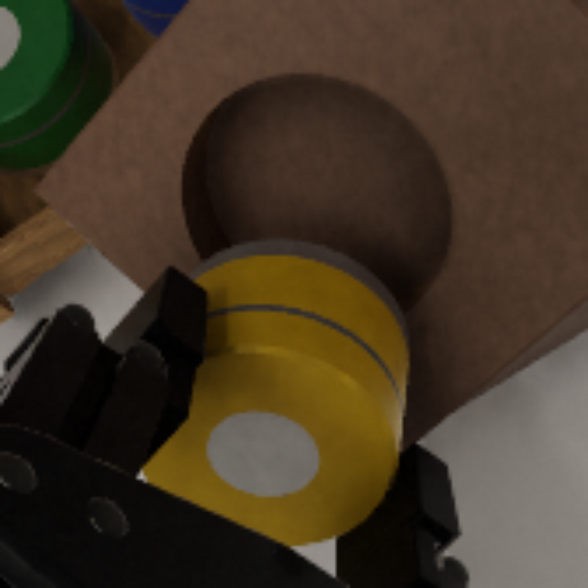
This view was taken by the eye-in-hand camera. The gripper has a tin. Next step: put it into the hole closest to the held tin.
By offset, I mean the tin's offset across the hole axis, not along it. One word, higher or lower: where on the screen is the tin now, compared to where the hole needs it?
lower
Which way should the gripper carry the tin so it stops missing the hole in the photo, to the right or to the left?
It should carry it to the right.
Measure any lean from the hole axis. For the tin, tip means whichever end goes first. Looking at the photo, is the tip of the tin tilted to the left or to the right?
To the left.
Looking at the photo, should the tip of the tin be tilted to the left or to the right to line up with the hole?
To the right.
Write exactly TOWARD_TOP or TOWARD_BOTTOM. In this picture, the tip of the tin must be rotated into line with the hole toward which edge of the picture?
TOWARD_BOTTOM
